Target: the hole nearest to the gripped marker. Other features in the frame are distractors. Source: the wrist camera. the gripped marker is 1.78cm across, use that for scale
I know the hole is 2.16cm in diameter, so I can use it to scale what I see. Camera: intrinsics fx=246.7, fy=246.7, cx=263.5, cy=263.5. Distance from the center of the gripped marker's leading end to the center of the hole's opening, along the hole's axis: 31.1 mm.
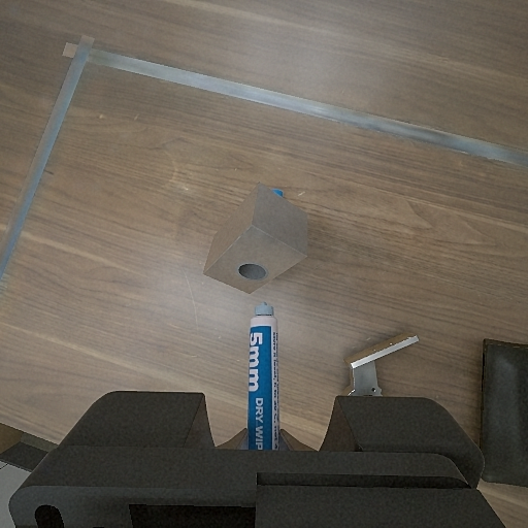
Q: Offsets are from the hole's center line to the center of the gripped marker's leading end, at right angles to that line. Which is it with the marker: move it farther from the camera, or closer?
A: Move it farther from the camera, 13.1 mm.
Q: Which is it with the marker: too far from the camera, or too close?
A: Too close to the camera, 13.1 mm.
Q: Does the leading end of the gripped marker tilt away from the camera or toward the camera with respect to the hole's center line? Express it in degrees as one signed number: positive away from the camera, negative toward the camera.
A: -10
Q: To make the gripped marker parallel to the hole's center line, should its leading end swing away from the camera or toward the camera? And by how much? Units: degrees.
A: Away, 10°
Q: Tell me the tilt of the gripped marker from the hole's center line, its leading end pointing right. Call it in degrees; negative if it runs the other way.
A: -7
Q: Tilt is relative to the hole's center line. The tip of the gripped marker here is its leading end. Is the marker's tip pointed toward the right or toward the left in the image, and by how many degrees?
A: Toward the left, 7°
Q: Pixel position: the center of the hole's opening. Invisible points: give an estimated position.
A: [252, 271]
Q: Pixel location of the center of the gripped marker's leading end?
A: [264, 301]
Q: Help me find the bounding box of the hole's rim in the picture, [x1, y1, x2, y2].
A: [238, 263, 265, 279]
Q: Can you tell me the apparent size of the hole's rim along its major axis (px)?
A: 27 px
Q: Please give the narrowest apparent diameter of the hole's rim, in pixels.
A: 15 px
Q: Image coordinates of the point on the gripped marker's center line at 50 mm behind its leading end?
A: [263, 384]
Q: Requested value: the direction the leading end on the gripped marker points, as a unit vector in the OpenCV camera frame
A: [0.00, -0.90, 0.43]
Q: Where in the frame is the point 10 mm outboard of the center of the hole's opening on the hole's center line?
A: [250, 282]
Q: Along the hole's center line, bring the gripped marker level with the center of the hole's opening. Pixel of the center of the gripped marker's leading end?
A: [268, 264]
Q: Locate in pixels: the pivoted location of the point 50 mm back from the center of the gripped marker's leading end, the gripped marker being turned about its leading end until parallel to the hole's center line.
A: [254, 382]
